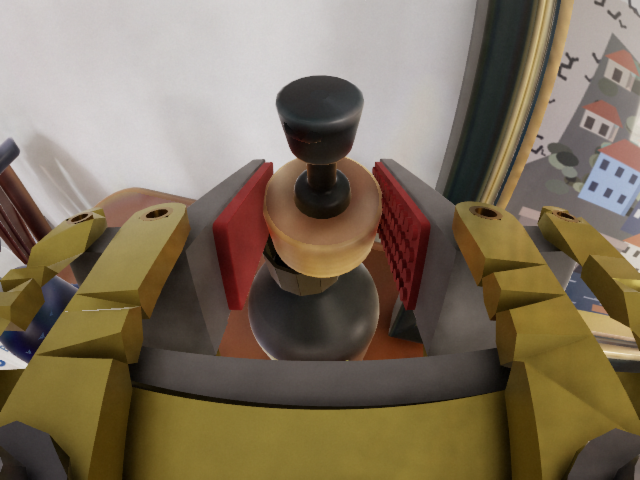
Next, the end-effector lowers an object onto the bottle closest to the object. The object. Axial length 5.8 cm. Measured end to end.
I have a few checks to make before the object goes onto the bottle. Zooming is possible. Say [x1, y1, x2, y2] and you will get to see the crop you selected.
[190, 0, 490, 300]
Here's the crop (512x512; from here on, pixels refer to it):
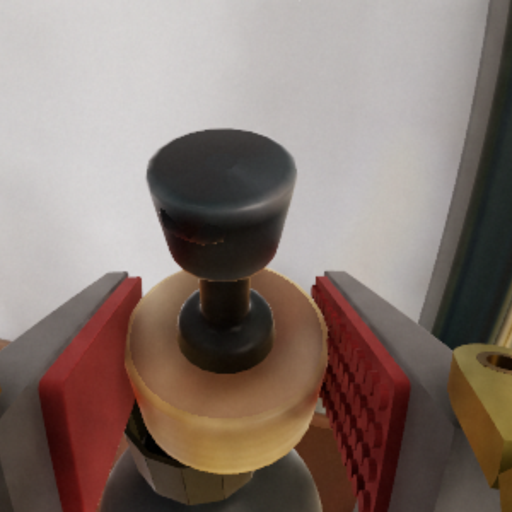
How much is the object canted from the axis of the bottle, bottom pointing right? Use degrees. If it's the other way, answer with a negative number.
-0.4
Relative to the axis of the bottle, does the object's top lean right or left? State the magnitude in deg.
Right, 0.4°
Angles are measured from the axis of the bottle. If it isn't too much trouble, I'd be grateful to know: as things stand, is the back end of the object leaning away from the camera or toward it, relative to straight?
Toward
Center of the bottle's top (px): (190, 404)
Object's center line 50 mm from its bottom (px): (222, 209)
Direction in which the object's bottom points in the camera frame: [0.02, 0.47, 0.88]
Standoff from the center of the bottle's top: 3.4 mm
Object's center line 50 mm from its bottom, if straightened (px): (215, 186)
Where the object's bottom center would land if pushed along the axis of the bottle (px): (228, 403)
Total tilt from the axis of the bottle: 6.6°
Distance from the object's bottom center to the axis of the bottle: 8.2 mm
